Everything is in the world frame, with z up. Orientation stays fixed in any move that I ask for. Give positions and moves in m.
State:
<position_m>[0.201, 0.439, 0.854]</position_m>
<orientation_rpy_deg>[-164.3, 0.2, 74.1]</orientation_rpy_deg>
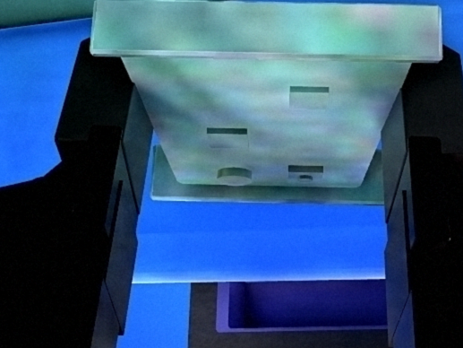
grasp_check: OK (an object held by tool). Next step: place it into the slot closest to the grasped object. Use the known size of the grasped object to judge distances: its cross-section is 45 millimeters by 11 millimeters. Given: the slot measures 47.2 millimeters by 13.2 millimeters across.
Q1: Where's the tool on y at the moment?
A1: 0.439 m
